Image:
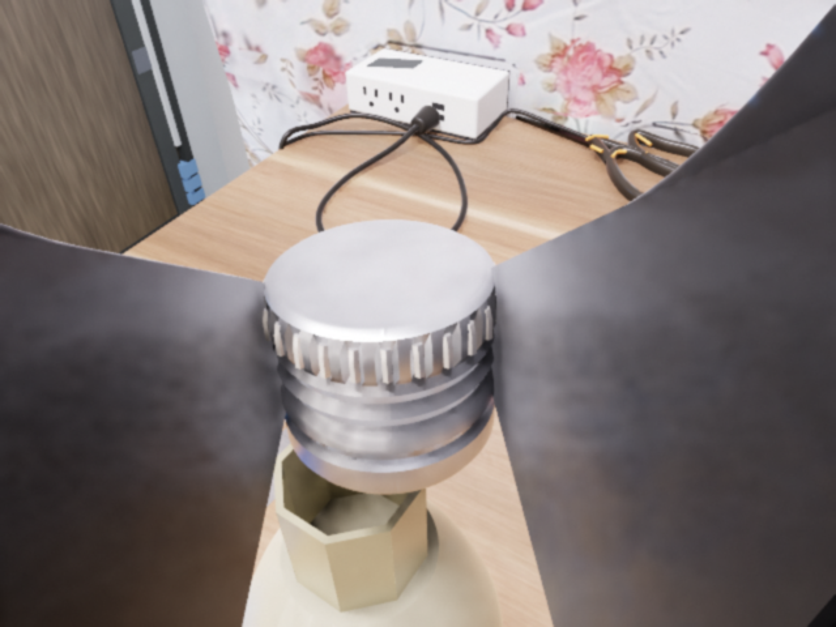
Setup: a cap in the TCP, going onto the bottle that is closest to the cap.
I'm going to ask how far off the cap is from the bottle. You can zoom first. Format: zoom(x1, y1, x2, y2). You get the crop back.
zoom(190, 207, 610, 627)
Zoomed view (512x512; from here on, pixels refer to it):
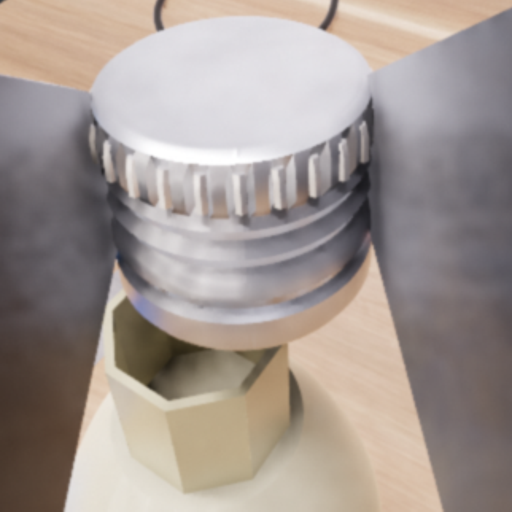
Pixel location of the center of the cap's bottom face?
[246, 258]
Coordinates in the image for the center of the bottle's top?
[193, 323]
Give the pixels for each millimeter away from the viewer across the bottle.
5.8
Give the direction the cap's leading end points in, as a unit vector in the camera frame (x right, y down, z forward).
[0.04, 0.83, 0.56]
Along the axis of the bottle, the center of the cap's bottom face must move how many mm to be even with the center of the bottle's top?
14 mm
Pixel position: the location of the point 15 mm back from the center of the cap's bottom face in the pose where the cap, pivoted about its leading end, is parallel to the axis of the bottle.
[240, 179]
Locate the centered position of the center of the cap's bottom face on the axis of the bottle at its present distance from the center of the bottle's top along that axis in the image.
[183, 262]
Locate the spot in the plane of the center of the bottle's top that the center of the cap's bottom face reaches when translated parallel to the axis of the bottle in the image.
[251, 319]
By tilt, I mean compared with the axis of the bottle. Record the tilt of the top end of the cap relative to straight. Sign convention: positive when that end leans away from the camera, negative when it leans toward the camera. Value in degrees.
7°
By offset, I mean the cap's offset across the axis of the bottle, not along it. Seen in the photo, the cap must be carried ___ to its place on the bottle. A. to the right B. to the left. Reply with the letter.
B
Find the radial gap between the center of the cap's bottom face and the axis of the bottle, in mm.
8 mm
